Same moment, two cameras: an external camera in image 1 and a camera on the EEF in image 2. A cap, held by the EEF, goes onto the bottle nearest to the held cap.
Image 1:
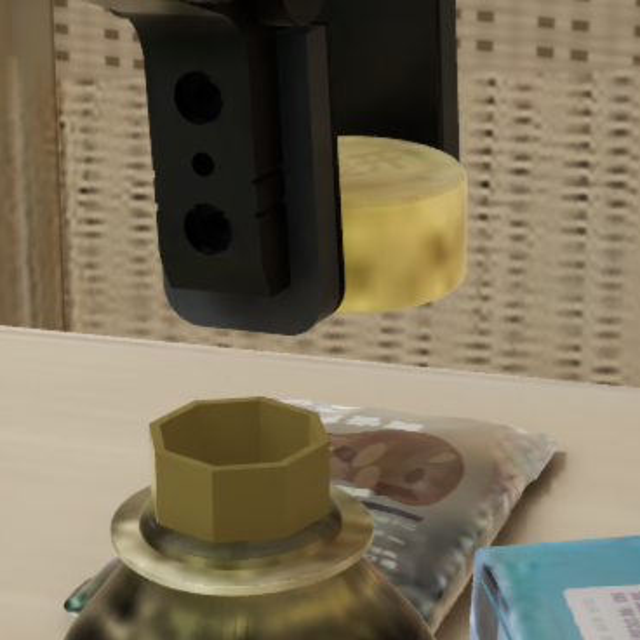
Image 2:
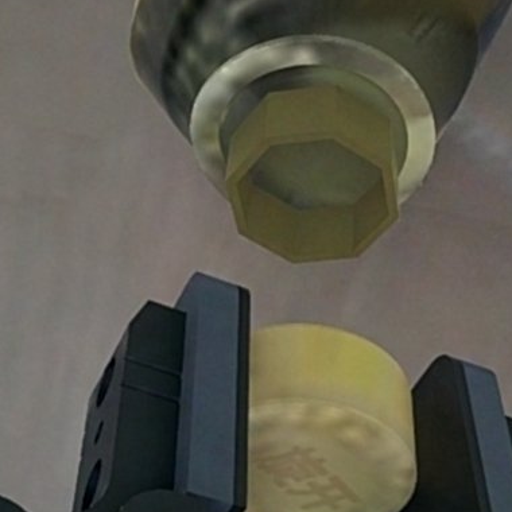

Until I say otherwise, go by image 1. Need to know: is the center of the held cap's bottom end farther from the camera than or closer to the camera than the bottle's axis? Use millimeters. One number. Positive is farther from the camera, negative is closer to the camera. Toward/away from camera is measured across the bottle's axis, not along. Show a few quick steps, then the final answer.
Image 1: leading end at (349, 274), bottle at (237, 432)
Image 2: leading end at (300, 393), bottle at (312, 199)
Let g be the gap along the axis, d the offset away from image 1's camera, and s the offset to the right in image 1
s ≈ 14.8 mm
In image 1 it looks 20.1 mm out along the axis: 0.91 g + 0.41 d - 0.01 s = 20.1
In image 2 it looks -0.4 mm across the axis (right is positive): 1.0 d + 0.06 s = -0.4
Solving: g = 22.8 mm, d = -1.3 mm
So: -1.3
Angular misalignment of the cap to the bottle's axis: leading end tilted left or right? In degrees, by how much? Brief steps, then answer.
Leading end at (349, 274)
10 mm back along its center line: (352, 200)
If it were straight, that would be at (349, 200)
The difference has a component of 2.4 px right
At about 7.86 px/mm, that's 2.4 / 7.86 = 0.3 mm
Its rear end leans asin(0.3 / 10) = 2° that way, so its leading end points left
So: Left, 2°
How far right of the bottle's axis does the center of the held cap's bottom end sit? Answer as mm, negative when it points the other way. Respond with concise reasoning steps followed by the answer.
Leading end at (349, 274), bottle at (237, 432)
Gap along the axis ≈ 22.8 mm
Pushed straight on, it lands at (349, 435)
Its miss has a component of 111.8 px right
Scale that way ≈ 7.53 px/mm
Offset = 111.8 / 7.53 = 14.8 mm
So: 14.8
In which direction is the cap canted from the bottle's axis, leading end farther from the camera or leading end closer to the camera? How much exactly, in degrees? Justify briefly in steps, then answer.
Leading end at (349, 274)
10 mm back along its center line: (352, 200)
If it were straight, that would be at (349, 200)
The difference has a component of 0.1 px farther from the camera
At about 2.53 px/mm, that's 0.1 / 2.53 = 0.0 mm
Its rear end leans asin(0.0 / 10) = 0° that way
So: 0°
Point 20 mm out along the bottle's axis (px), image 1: (235, 292)
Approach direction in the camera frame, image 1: [0.03, 0.93, 0.38]
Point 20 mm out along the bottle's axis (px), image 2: (308, 299)
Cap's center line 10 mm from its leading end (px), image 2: (297, 452)
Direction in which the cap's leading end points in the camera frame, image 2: [0.03, -0.71, 0.70]
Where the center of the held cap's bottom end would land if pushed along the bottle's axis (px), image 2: (306, 277)
